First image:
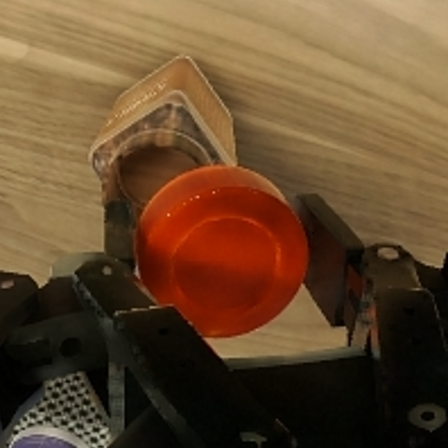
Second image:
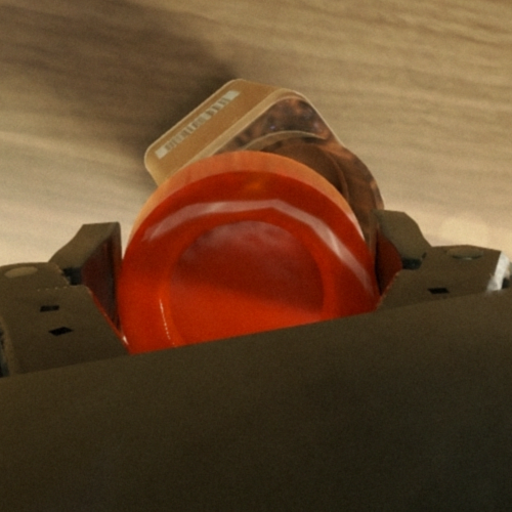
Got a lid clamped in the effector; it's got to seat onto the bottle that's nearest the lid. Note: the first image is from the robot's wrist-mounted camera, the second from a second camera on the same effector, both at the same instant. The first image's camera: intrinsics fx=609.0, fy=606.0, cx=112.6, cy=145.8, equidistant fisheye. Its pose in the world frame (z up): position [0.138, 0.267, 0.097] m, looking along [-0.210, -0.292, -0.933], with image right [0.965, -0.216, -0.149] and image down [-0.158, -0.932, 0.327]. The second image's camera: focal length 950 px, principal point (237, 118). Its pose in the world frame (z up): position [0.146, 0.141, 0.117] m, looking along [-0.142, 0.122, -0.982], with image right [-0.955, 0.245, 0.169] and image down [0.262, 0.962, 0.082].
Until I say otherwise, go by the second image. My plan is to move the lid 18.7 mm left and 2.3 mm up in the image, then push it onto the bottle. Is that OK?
Not yet. That move goes the wrong way. Tilt the lid's back end 10° right and 4° up in the image, pivoting on its leading end. Shift the lid 18.7 mm right and 2.3 mm up in the image. Then slide it straight on.
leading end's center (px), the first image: (215, 241)
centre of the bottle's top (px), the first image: (157, 195)
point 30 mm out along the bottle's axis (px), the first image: (148, 238)
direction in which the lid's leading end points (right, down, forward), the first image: [-0.02, -0.27, 0.96]
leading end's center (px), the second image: (245, 269)
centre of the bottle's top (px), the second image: (303, 220)
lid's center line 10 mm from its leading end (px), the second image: (246, 287)
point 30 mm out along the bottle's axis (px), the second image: (340, 250)
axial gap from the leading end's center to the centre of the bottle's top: 32.8 mm
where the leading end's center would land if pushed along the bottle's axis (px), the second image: (219, 233)
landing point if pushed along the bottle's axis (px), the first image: (215, 194)
